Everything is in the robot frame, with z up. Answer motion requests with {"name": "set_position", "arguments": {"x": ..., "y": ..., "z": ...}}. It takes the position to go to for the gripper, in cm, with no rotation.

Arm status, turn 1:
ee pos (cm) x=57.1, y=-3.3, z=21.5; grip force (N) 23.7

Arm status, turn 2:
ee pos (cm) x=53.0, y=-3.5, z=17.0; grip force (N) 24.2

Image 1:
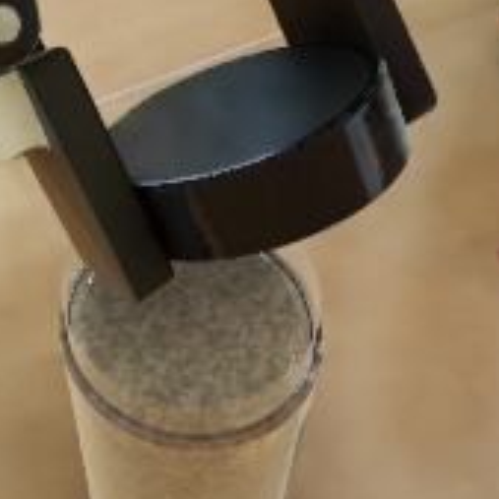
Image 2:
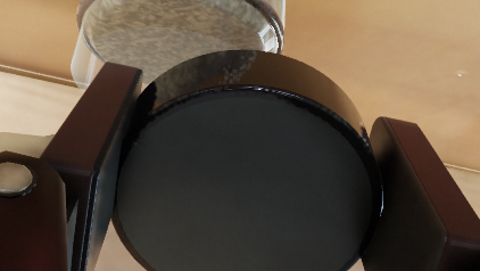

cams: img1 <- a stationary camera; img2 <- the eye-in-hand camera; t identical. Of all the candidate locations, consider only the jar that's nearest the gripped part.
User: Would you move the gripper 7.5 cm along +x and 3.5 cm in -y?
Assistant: {"name": "set_position", "arguments": {"x": 60.5, "y": -7.0, "z": 17.0}}
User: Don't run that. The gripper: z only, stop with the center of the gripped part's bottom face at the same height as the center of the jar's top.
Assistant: {"name": "set_position", "arguments": {"x": 53.0, "y": -3.5, "z": 15.6}}
